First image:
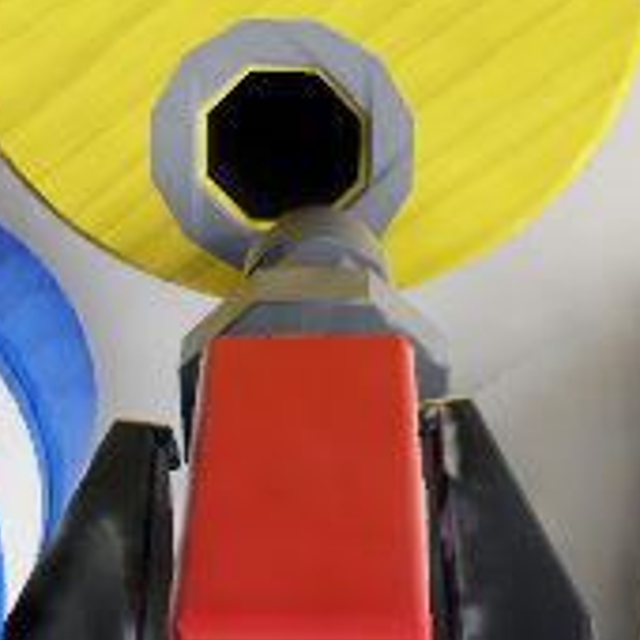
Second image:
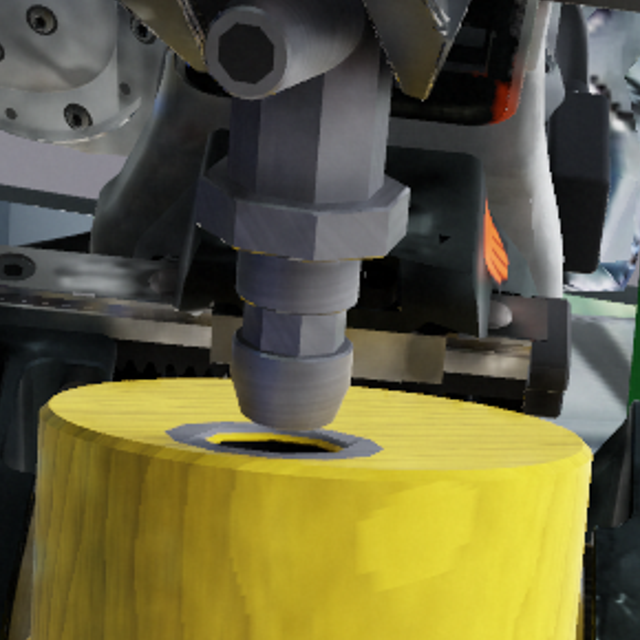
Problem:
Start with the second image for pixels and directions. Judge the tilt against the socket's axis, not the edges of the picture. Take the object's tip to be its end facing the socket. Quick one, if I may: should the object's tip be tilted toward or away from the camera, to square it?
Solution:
Toward
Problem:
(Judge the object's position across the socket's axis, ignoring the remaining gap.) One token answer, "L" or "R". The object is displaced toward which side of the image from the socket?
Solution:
R
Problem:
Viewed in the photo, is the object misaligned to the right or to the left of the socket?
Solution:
Right
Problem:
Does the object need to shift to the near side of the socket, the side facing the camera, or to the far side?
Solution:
far
